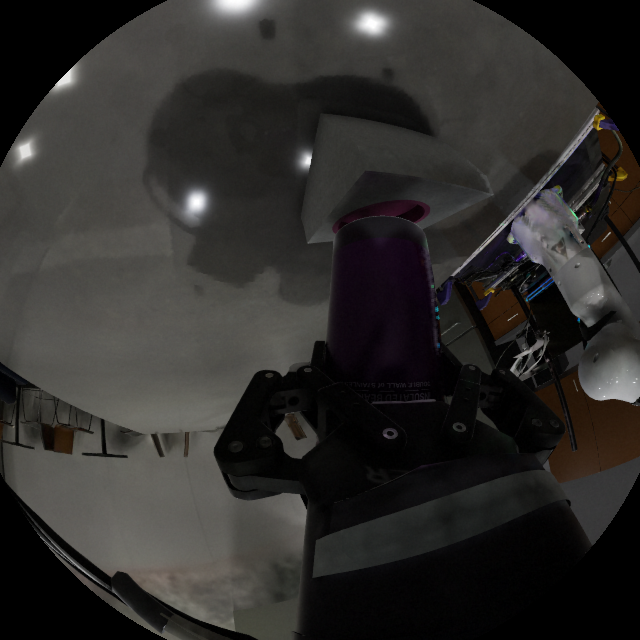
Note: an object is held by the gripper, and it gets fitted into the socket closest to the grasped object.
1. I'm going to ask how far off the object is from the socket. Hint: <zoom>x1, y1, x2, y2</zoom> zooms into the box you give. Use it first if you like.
<zoom>190, 140, 520, 470</zoom>
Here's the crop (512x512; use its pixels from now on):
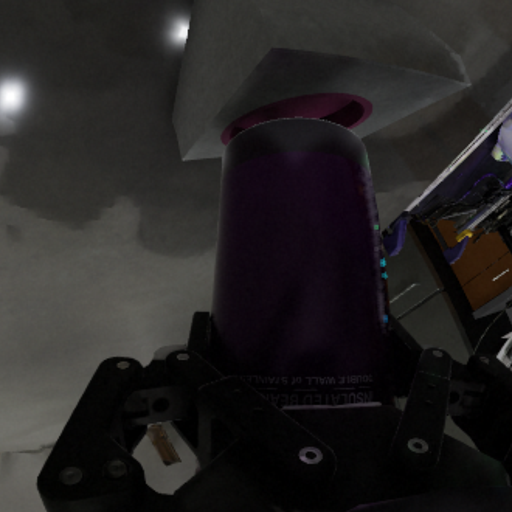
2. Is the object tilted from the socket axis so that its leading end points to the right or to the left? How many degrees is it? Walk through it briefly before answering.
Leading end at (294, 156)
50 mm back along its center line: (299, 260)
If it were straight, that would be at (316, 261)
The difference has a component of 15.6 px to the left
At about 2.24 px/mm, that's 15.6 / 2.24 = 7.0 mm
Its tail end leans asin(7.0 / 50) = 8° that way, so its leading end points to the right
Answer: Right, 8°
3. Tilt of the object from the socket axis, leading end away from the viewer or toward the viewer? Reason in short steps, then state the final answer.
If it were straight, the object would be seen about 77° from end-on
It's seen about 61° from end-on
Its tail end leans 77 - 61 = 16° toward the viewer, so its leading end points away from the viewer
Answer: Away
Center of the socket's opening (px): (297, 125)
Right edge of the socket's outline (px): (364, 112)
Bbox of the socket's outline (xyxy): [229, 97, 364, 148]
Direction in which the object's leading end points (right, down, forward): [0.04, -0.98, 0.19]
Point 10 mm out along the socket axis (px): (302, 144)
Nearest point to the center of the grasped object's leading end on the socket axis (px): (306, 160)
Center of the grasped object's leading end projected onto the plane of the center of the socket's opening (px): (285, 119)
